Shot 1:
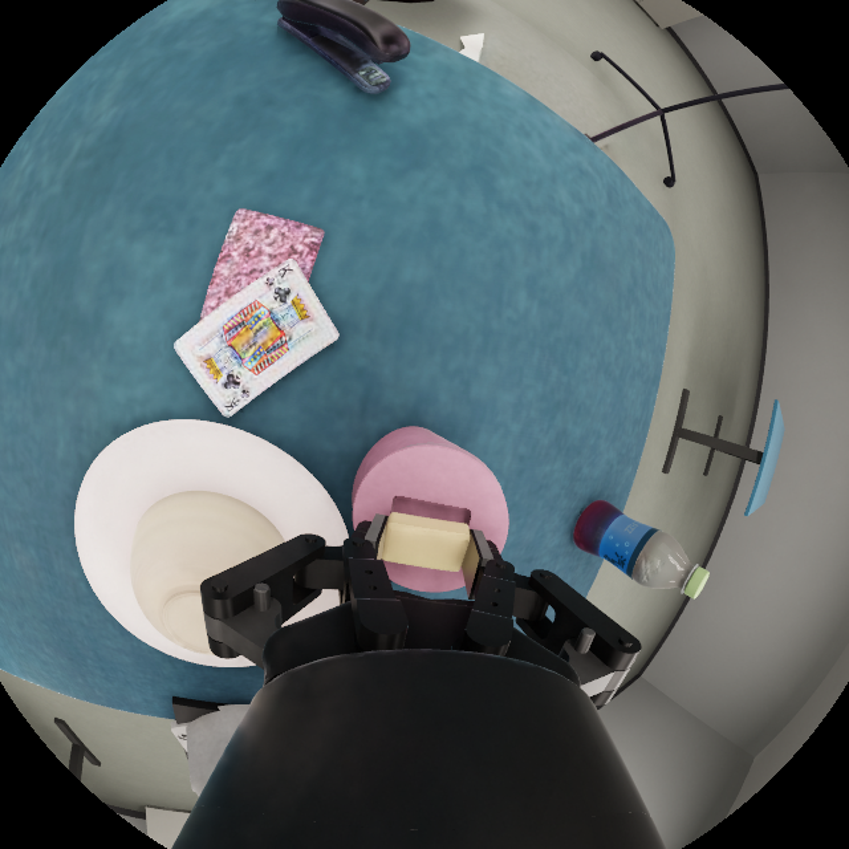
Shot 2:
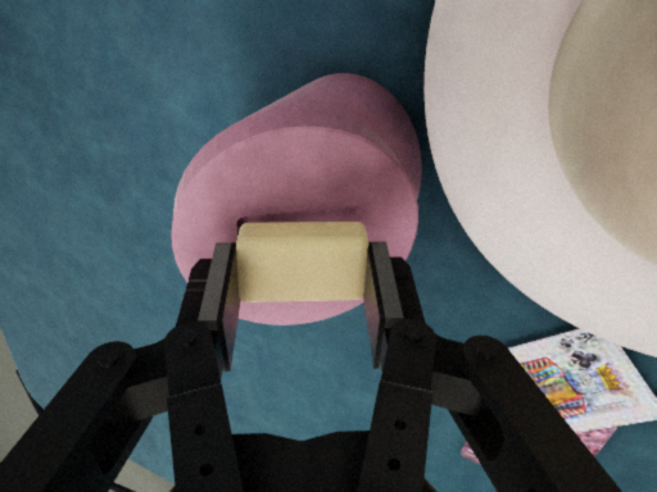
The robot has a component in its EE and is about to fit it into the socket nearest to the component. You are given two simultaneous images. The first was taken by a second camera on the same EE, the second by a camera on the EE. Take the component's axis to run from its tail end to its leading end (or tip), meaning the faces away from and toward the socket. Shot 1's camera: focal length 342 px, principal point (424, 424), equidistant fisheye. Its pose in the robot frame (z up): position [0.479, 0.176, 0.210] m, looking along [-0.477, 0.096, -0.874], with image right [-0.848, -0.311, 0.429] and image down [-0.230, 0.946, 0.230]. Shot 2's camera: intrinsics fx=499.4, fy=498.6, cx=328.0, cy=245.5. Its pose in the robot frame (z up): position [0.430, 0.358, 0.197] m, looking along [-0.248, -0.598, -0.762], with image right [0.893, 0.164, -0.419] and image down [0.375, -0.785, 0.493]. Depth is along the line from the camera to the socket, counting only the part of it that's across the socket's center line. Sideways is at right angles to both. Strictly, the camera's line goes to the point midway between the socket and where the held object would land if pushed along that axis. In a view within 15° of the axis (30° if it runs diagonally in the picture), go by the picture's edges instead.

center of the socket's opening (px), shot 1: (428, 524)
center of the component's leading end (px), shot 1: (425, 534)
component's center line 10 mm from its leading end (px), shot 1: (425, 545)
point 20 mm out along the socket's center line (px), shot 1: (422, 537)
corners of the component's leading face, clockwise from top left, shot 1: (389, 509), (468, 522), (459, 557), (384, 545)
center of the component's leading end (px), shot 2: (302, 250)
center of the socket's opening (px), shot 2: (300, 241)
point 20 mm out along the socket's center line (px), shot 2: (308, 277)
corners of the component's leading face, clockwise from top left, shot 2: (238, 220), (363, 219), (360, 278), (243, 280)
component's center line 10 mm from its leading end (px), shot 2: (302, 265)
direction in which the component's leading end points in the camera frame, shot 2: [-0.05, -0.48, 0.88]
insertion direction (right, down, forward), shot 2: [-0.18, -0.62, 0.76]
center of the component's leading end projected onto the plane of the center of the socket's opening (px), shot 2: (298, 235)
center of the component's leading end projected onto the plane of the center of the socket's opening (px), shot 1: (428, 529)
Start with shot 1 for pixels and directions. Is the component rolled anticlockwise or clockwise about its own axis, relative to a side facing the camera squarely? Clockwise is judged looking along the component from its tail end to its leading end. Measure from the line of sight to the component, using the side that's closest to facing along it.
clockwise
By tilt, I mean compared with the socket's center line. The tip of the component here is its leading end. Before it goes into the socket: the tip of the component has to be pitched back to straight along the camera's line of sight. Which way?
Away from the lens
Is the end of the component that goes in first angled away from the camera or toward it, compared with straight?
toward
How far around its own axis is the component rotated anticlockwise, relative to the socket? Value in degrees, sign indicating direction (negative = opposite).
-1
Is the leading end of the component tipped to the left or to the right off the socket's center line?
left
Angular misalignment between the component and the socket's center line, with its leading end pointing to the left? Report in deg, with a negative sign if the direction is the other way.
10
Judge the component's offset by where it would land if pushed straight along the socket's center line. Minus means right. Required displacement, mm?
1.1 mm
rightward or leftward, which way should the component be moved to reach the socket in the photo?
leftward
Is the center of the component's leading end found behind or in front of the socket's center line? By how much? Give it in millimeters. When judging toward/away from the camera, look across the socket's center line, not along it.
2.8 mm behind
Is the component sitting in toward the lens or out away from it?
out
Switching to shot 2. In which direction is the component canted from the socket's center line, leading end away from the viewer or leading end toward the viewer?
away
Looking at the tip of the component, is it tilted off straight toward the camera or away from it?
Away
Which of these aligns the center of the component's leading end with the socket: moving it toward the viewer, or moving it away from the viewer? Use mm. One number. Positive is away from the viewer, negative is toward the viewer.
3.0
